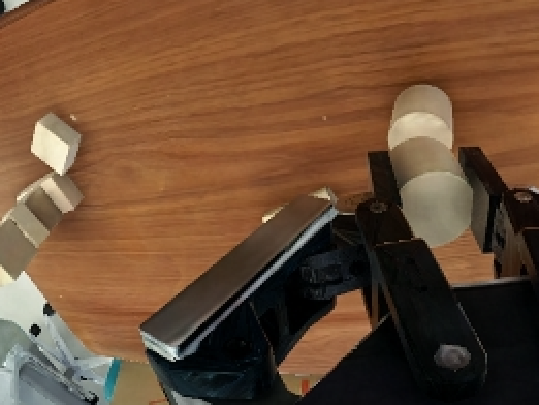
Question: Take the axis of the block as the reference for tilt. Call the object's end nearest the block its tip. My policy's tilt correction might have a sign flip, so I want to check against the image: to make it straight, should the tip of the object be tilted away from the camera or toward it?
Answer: The tip should be tilted toward the camera.
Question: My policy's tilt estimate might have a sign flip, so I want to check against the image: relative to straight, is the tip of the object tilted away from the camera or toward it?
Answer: The tip is tilted away from the camera.
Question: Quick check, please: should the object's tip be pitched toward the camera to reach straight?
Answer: Yes
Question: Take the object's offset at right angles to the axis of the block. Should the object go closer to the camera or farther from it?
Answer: Farther
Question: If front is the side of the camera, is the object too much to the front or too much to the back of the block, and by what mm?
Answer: Too much to the front, 5.3 mm.
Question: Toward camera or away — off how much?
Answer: 5.3 mm toward the camera.
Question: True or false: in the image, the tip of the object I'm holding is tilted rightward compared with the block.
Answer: False
